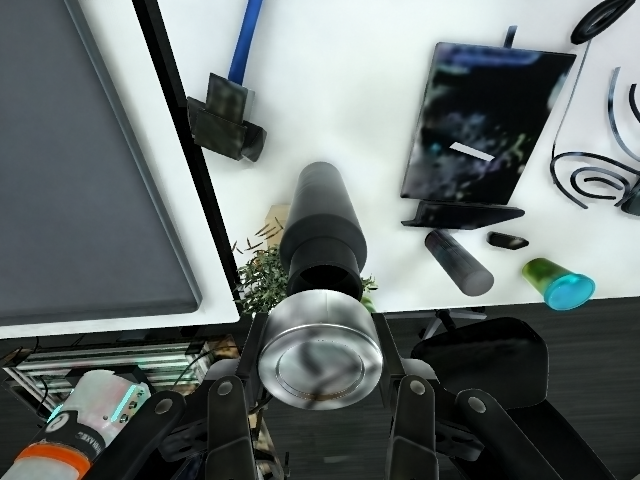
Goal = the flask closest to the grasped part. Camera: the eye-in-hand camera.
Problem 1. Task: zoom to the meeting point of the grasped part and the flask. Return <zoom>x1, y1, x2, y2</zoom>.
<zoom>210, 240, 390, 420</zoom>
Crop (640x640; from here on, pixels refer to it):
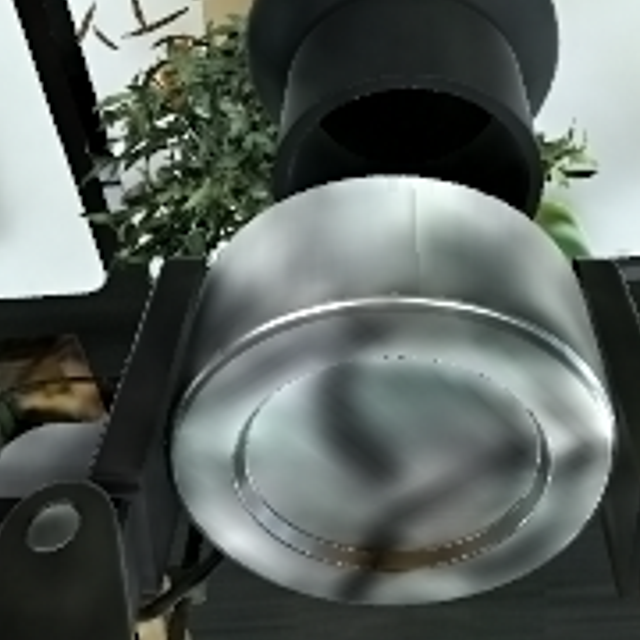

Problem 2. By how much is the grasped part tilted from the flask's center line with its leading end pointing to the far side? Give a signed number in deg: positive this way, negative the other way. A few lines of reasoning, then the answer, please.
If it were straight, the grasped part would be seen about 50° from end-on
It's seen about 46° from end-on
Its rear end leans 50 - 46 = 4° to the near side, so its leading end points to the far side
Answer: +4

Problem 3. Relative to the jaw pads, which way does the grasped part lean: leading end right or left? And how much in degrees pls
0°

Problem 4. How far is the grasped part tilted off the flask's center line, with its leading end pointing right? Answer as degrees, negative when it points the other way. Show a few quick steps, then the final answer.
Leading end at (390, 330)
20 mm back along its center line: (391, 453)
If it were straight, that would be at (391, 459)
The difference has a component of 0.3 px right
At about 7.86 px/mm, that's 0.3 / 7.86 = 0.0 mm
Its rear end leans asin(0.0 / 20) = 0° that way
Answer: 0

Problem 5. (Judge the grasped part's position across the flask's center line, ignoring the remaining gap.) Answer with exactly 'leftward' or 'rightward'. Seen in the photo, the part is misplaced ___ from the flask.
leftward

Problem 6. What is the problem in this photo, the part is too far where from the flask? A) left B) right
A

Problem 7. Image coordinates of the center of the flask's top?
(408, 189)

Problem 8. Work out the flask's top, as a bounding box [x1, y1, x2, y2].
[272, 75, 545, 286]

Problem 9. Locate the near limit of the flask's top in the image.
(406, 73)

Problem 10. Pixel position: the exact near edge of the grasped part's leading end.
(386, 172)

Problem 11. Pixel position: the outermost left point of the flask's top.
(270, 191)

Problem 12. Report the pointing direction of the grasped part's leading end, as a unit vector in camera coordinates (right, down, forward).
[-0.01, -0.42, 0.91]

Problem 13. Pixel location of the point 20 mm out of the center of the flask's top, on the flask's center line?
(411, 272)

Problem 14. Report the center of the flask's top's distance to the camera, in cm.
15.7 cm

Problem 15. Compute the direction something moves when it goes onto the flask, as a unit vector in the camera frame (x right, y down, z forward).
[-0.01, -0.47, 0.88]

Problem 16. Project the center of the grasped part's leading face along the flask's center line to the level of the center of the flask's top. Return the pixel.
(389, 189)

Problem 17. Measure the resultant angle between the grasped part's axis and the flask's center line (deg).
3°
